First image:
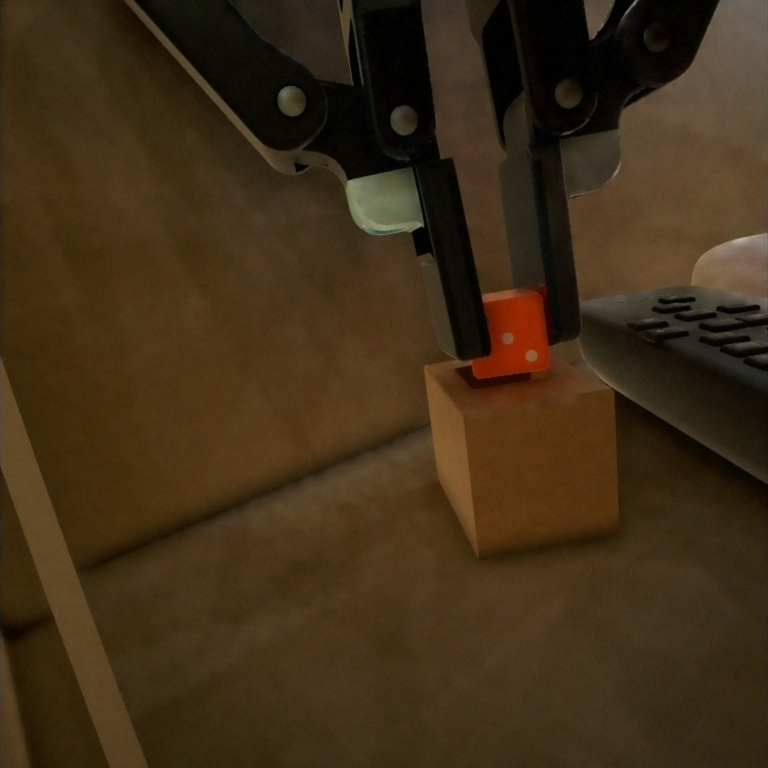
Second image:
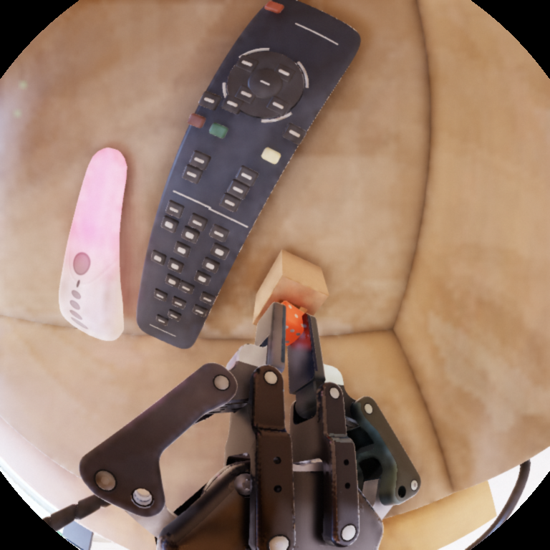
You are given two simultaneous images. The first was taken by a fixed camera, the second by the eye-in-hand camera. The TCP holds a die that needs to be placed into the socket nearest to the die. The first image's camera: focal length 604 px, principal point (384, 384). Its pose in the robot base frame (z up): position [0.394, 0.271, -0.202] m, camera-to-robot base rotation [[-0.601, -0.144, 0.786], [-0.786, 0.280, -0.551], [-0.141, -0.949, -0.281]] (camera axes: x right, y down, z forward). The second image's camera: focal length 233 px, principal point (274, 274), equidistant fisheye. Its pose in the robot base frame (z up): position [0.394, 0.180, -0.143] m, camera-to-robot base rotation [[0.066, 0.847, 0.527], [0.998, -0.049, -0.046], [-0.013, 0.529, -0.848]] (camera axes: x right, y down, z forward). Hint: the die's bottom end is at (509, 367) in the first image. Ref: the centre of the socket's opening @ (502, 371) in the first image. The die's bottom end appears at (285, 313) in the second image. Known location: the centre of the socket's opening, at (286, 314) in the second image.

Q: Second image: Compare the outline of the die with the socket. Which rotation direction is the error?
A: Clockwise

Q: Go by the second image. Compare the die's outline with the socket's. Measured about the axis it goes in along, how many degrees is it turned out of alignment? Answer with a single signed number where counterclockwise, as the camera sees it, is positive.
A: -14 degrees

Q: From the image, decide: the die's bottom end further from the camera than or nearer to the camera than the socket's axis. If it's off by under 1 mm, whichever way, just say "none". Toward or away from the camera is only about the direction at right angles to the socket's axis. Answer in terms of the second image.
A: Nearer

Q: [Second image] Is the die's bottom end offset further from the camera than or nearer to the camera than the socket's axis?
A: Nearer

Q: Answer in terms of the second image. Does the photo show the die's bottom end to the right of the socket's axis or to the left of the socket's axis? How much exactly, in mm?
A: 0.3 mm left

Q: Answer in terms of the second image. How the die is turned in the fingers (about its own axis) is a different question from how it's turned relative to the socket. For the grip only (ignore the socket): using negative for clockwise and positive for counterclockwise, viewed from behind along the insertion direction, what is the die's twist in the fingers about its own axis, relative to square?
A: -13°

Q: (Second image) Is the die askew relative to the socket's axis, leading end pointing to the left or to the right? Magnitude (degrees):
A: 0°

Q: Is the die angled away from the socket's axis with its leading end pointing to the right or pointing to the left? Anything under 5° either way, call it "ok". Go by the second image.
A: ok

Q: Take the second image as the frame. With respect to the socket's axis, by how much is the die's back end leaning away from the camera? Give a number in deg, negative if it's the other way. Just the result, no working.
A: +3
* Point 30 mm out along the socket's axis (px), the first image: (489, 228)
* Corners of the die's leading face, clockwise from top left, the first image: (473, 364), (542, 354), (551, 370), (474, 381)
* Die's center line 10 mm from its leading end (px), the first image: (503, 320)
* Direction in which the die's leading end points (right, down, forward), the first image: [0.18, 0.96, 0.23]
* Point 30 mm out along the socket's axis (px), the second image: (287, 357)
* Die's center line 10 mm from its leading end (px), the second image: (286, 327)
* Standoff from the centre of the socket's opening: 1.2 mm
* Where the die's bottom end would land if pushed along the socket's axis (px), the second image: (285, 312)
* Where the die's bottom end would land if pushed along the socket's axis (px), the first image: (510, 372)

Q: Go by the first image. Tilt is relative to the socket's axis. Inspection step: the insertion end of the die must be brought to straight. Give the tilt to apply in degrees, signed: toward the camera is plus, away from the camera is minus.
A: -2°

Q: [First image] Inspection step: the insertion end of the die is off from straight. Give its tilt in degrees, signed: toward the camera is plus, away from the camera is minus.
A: 2°

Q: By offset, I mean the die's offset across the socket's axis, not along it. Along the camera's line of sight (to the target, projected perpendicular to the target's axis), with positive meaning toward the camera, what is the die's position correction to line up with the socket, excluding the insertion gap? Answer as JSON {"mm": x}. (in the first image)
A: {"mm": -1.1}

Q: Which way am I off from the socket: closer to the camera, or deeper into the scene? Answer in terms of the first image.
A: Closer to the camera.
